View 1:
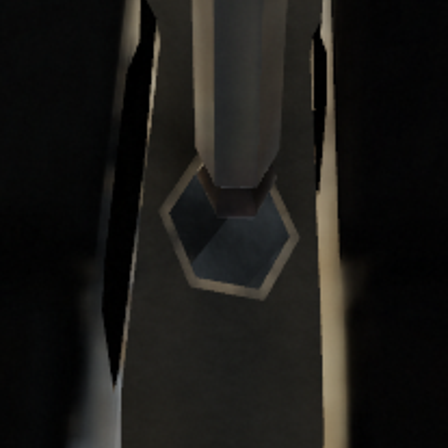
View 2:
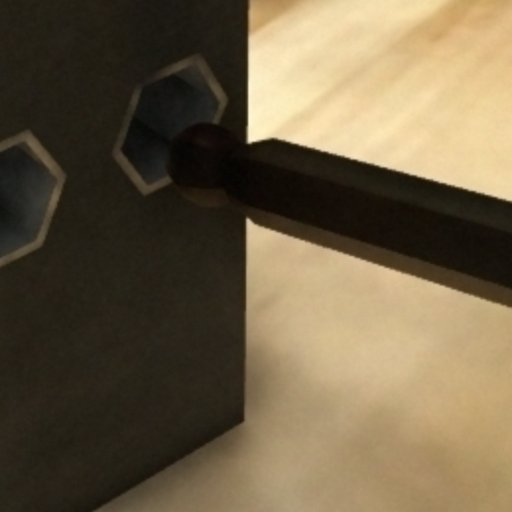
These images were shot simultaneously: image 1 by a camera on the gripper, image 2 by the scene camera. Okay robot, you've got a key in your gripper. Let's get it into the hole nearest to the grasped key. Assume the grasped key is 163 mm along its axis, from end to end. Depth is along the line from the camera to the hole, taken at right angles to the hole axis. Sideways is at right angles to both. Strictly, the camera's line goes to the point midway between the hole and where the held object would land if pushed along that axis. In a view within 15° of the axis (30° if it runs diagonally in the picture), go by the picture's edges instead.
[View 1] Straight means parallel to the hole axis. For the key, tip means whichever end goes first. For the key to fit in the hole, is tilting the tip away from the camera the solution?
No
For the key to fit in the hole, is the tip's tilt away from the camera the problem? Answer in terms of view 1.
Yes
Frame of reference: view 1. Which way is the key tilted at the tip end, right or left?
Right
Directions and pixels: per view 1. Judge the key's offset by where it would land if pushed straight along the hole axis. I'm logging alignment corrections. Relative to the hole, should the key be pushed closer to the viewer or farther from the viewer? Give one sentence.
It should be pushed closer to the viewer.
